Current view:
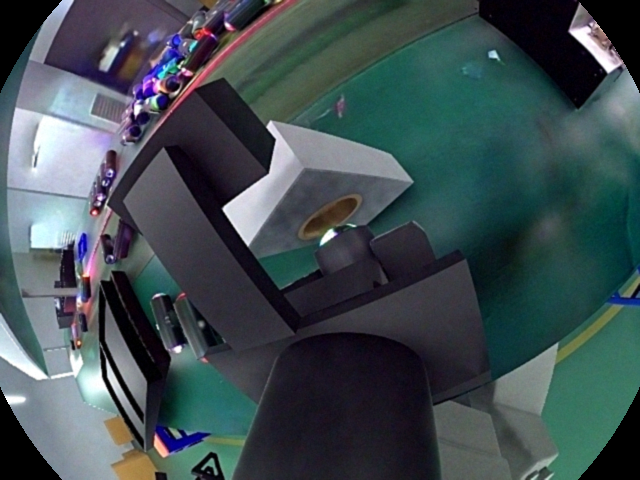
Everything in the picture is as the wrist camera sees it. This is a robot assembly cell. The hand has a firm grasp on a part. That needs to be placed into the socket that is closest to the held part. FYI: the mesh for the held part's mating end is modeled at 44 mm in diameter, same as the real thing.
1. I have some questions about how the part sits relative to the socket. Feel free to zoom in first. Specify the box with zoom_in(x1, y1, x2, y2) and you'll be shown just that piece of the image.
zoom_in(280, 190, 380, 290)
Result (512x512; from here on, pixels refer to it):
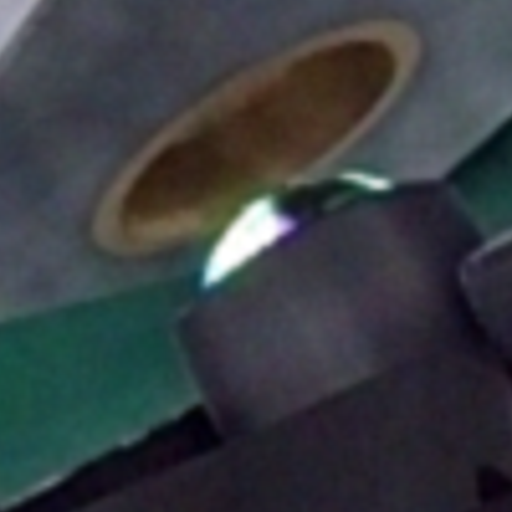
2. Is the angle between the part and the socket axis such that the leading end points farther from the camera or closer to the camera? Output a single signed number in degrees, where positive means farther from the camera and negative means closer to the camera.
1
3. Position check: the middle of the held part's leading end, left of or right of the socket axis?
left
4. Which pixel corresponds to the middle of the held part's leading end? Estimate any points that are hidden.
[278, 200]
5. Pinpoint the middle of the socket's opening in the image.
[261, 145]
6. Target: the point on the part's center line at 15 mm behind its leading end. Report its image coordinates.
[329, 292]
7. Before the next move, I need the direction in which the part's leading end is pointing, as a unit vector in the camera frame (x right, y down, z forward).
[-0.44, -0.85, 0.28]
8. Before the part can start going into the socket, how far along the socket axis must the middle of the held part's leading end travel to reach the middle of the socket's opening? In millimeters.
7.2 mm
